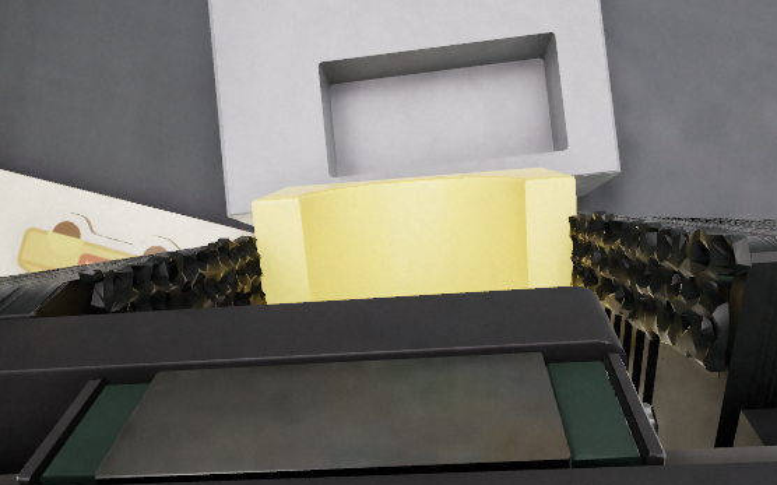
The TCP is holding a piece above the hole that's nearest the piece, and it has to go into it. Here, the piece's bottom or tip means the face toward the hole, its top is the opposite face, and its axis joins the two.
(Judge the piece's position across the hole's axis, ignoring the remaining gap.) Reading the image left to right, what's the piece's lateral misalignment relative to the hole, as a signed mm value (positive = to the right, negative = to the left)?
-6 mm

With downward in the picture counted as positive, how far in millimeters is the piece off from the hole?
+34 mm

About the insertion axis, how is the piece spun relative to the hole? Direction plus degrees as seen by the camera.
CW 2°

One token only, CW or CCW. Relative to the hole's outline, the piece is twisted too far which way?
CW

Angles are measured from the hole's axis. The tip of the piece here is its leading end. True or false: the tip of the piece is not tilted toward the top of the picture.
False

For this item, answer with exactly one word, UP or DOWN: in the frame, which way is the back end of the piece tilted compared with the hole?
DOWN
